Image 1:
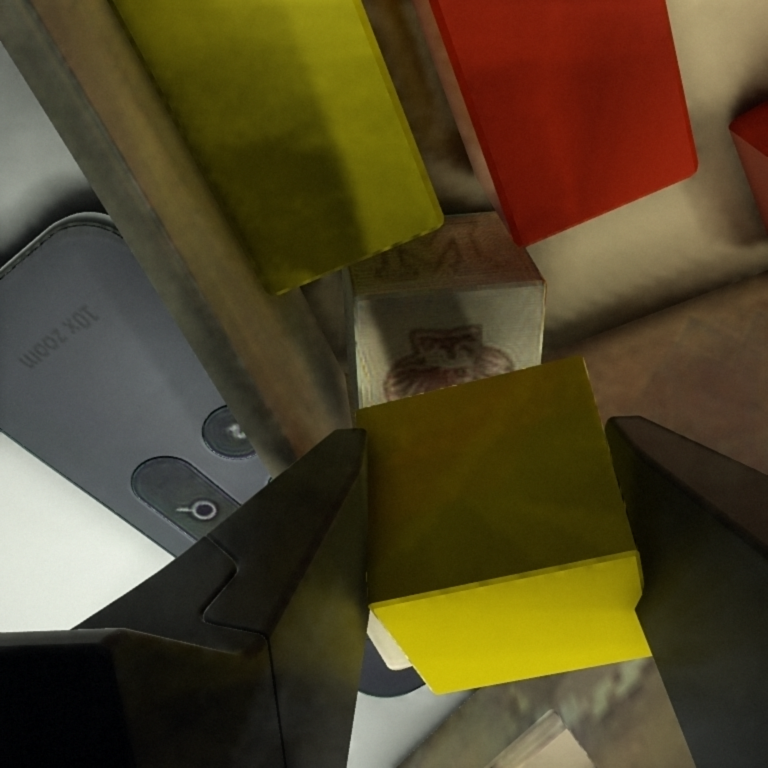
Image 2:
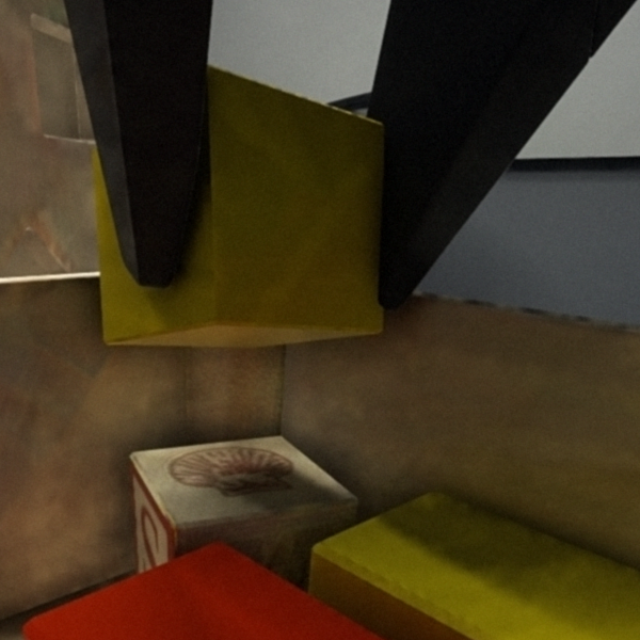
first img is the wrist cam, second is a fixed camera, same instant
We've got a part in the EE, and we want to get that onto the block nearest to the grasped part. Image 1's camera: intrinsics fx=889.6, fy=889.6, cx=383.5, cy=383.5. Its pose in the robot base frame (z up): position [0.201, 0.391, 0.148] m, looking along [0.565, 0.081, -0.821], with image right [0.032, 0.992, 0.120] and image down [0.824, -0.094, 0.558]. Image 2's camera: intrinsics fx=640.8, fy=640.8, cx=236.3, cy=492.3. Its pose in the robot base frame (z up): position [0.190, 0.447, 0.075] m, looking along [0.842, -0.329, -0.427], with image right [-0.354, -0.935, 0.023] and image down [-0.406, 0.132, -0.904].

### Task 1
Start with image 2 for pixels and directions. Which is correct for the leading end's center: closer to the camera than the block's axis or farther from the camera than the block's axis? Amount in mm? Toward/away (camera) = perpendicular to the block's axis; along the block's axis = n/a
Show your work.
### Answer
Image 2: leading end at (239, 338), block at (236, 473)
Image 1: leading end at (488, 443), block at (450, 371)
Let g be the gap along the axis, d the offset away from image 2's camera, and s the offset to the right in image 2
s ≈ -0.1 mm
In image 2 it looks 19.3 mm out along the axis: 0.92 g + 0.4 d = 19.3
In image 1 it looks 1.8 mm across the axis (right is positive): -0.6 d - 0.8 s = 1.8
Solving: g = 22.2 mm, d = -2.9 mm
Final answer: 2.9 mm closer
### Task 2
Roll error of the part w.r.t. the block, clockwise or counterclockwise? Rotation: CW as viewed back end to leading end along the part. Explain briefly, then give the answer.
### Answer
Across its leading end, its midline runs from (151, 335) to (312, 341)
Matched to the block, that would run from (139, 338) to (328, 338)
So it's rolled about 17° counterclockwise
Final answer: Counterclockwise
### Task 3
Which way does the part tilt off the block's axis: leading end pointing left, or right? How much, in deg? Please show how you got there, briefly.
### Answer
Leading end at (239, 338)
20 mm back along its center line: (235, 191)
If it were straight, that would be at (243, 184)
The difference has a component of 8.0 px left
At about 7.42 px/mm, that's 8.0 / 7.42 = 1.1 mm
Its back end leans asin(1.1 / 20) = 3° that way, so its leading end points right
Final answer: 3 deg right
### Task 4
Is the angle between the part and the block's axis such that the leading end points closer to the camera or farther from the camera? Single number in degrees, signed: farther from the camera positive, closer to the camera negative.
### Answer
-16
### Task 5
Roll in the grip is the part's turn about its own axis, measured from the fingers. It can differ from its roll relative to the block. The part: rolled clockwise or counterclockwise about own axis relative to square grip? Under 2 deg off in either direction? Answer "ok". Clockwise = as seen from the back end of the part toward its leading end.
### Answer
Counterclockwise
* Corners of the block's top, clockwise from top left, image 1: (352, 297), (549, 280), (536, 435), (361, 452)
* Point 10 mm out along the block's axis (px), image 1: (462, 407)
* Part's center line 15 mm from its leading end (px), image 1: (506, 541)
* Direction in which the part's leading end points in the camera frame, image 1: [-0.07, -0.77, 0.63]
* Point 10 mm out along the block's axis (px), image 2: (237, 414)
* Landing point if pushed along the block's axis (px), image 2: (235, 480)
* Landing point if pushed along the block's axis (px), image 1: (457, 356)
